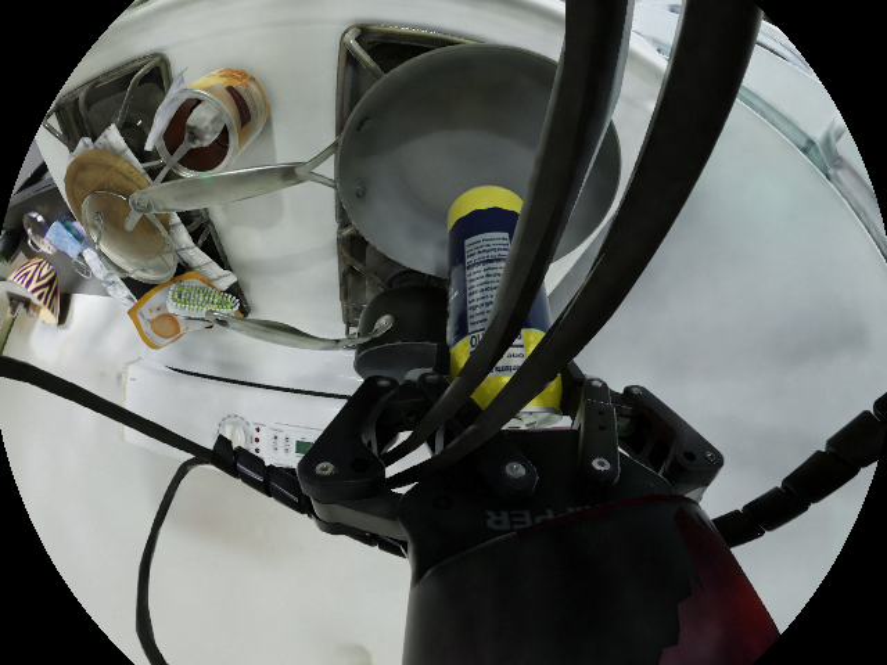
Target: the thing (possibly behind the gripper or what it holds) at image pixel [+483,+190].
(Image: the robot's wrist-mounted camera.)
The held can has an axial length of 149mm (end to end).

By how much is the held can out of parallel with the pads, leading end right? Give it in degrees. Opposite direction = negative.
-2

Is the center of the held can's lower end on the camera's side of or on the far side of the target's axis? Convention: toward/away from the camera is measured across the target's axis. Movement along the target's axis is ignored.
far side

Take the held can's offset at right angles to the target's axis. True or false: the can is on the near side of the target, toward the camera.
False

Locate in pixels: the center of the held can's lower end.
x=487, y=211

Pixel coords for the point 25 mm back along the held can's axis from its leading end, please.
x=490, y=234

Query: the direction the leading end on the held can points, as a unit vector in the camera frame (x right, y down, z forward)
[0.01, -0.88, 0.47]

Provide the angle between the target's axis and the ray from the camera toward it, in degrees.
35

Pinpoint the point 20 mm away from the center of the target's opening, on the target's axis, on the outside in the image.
x=486, y=206

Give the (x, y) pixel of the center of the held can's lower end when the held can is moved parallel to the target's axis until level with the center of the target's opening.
x=486, y=206
